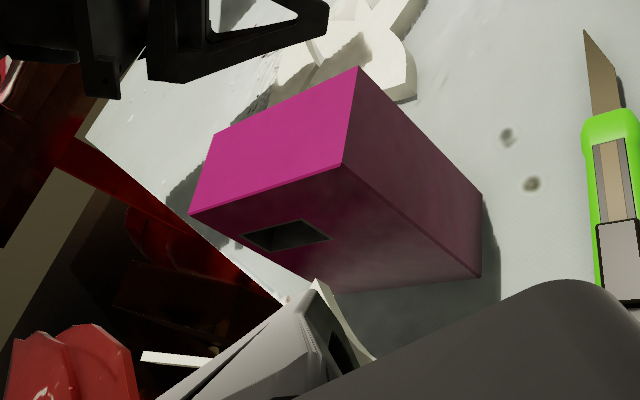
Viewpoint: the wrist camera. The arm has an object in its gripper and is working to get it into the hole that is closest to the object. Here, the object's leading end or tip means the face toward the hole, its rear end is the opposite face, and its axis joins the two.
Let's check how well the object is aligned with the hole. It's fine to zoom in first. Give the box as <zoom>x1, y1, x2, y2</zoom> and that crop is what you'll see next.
<zoom>220, 120, 500, 400</zoom>
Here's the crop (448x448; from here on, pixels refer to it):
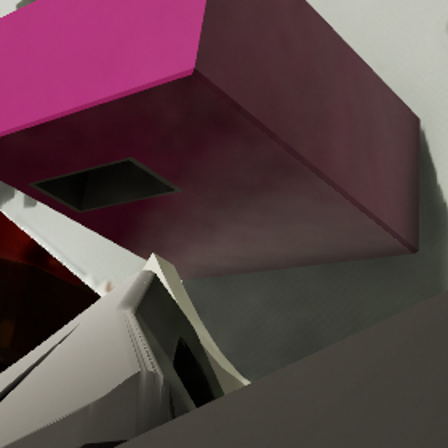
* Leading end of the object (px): [164, 258]
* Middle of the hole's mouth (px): [102, 187]
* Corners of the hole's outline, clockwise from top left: [33, 184], [128, 160], [175, 190], [80, 210]
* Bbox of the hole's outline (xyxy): [33, 160, 175, 210]
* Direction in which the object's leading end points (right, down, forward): [0.12, -0.92, 0.38]
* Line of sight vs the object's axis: 76.7°
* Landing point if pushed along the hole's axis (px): [176, 189]

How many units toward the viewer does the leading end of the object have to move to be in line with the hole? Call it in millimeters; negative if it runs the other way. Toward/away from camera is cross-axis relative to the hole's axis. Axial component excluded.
-5.6

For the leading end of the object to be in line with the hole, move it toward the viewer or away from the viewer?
Away

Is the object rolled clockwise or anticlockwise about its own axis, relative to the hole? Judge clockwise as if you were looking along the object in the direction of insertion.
Clockwise

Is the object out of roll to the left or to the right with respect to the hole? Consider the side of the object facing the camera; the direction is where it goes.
Right

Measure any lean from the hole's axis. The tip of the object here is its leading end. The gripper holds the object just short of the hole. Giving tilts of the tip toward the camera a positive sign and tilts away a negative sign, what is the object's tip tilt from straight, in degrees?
+6.1°

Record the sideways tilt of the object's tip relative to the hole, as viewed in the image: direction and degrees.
Left, 3.3°

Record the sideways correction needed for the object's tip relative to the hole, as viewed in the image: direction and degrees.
Right, 3.3°
